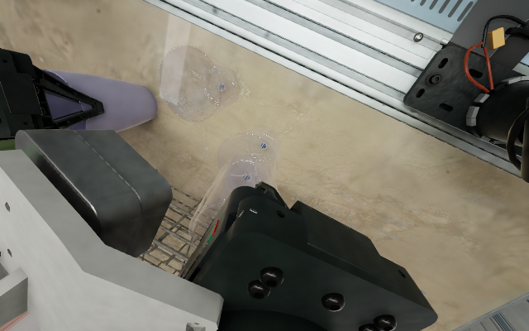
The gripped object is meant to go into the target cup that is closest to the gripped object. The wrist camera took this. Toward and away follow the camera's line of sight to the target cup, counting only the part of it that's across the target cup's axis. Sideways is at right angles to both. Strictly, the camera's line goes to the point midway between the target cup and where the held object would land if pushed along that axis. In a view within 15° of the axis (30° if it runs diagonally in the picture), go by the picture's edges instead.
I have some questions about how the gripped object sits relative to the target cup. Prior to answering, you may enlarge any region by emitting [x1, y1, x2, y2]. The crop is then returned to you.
[180, 90, 300, 210]
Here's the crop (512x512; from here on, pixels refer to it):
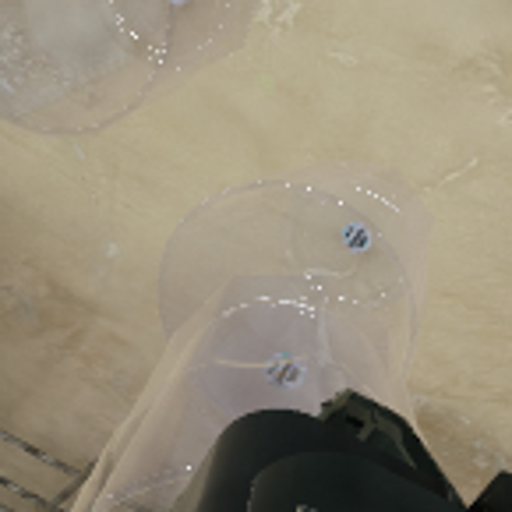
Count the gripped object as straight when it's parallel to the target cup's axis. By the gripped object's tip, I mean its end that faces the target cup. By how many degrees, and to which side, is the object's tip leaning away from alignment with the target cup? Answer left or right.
18 degrees, left
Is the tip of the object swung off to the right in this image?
No.
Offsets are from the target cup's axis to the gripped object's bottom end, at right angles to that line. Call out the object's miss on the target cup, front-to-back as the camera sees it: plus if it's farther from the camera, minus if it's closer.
+4 mm
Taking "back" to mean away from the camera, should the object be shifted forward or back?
forward
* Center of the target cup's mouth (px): [281, 317]
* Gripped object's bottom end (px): [285, 364]
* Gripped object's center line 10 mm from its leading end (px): [283, 385]
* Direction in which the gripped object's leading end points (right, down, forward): [-0.02, -0.52, 0.86]
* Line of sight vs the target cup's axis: 30 deg
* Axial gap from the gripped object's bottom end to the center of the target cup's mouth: 12 mm
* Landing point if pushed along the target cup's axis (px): [298, 347]
